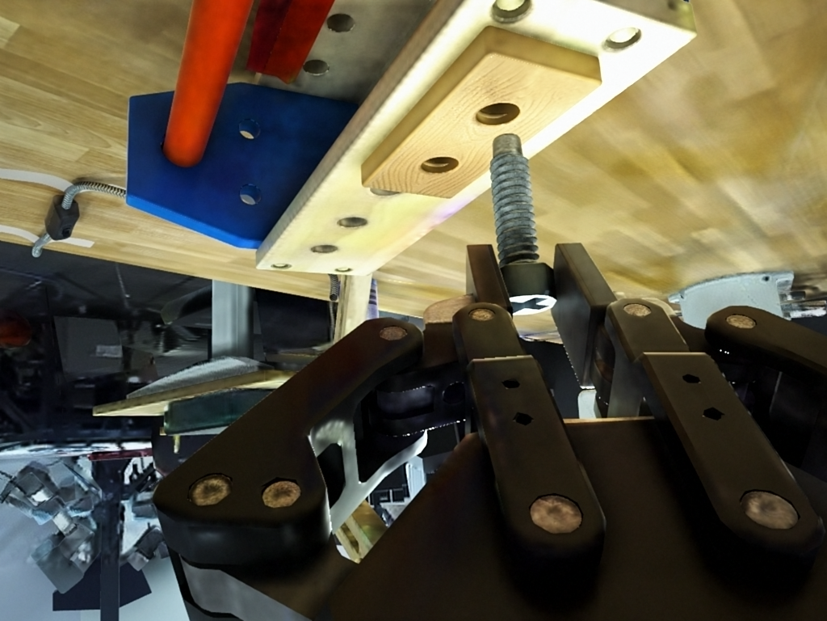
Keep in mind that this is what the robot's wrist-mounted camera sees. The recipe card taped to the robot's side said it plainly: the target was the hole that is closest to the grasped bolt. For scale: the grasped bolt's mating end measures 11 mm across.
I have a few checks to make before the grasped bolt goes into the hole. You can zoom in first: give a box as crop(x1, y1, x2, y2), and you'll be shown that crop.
crop(390, 60, 620, 290)
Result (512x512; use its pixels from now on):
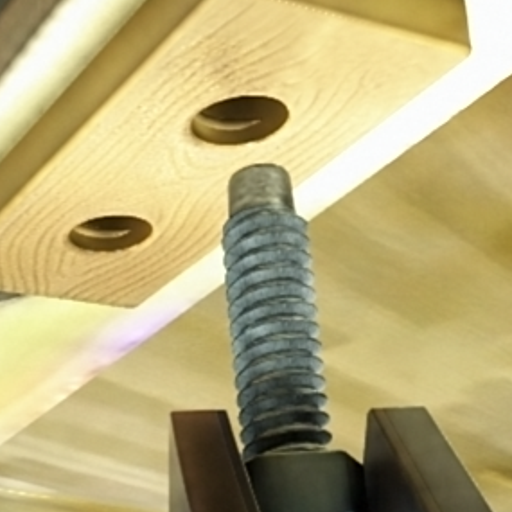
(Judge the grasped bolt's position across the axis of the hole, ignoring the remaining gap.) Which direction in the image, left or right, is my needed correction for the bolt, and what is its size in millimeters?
Left, 2 mm
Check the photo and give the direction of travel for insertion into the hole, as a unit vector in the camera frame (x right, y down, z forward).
[-0.07, -0.97, 0.22]
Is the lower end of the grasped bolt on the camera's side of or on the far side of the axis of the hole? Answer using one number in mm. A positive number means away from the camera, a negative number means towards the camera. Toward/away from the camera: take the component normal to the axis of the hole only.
-6
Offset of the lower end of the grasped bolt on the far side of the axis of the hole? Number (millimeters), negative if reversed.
-6
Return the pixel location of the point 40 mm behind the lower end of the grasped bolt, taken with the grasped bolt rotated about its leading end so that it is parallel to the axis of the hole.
[291, 467]
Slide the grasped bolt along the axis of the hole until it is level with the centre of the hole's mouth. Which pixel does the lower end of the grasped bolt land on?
[249, 99]
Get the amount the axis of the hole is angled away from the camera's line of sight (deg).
61°
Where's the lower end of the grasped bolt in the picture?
[258, 177]
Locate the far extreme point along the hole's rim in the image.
[242, 146]
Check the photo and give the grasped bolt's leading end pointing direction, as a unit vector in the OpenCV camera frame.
[-0.05, -0.96, 0.27]
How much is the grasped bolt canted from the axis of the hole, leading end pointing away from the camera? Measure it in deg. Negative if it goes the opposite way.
+3
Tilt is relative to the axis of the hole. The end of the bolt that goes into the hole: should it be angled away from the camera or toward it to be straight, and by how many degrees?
Toward the camera, 3°
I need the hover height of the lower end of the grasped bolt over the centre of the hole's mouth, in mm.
11 mm
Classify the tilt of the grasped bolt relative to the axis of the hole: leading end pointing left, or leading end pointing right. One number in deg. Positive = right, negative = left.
0
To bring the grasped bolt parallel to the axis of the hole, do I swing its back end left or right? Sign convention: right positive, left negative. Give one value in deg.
0
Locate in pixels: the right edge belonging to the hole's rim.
[289, 114]
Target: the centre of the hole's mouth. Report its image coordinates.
[240, 122]
